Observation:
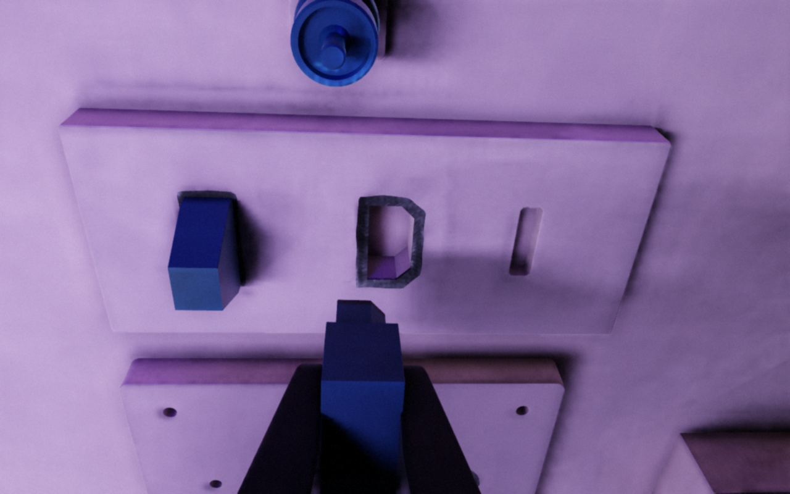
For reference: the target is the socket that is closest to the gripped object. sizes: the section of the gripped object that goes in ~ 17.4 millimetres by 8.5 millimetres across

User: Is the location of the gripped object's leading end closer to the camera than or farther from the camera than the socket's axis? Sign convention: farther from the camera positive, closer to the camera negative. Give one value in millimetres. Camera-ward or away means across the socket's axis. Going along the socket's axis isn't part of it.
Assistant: 5

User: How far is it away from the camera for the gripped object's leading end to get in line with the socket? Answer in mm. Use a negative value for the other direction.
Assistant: -5
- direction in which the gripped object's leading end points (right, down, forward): [-0.06, -0.41, 0.91]

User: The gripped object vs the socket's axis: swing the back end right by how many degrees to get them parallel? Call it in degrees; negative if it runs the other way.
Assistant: 0

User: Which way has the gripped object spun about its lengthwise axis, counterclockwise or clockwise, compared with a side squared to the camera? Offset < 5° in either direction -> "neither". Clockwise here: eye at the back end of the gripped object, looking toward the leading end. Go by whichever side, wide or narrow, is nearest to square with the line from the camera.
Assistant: neither
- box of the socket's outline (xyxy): [366, 205, 414, 280]

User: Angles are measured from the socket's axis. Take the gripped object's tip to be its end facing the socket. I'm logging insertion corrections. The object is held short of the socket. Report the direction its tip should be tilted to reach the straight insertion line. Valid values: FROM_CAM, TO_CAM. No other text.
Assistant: TO_CAM
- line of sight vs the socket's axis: 33°
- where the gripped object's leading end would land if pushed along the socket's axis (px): (359, 266)
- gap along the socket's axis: 24 mm
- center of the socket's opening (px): (390, 244)
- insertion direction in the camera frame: [-0.05, -0.54, 0.84]

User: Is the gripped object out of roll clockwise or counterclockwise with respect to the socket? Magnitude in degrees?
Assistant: clockwise, 1°

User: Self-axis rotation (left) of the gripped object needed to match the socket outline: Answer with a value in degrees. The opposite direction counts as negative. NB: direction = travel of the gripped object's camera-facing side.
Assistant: 1
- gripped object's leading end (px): (359, 342)
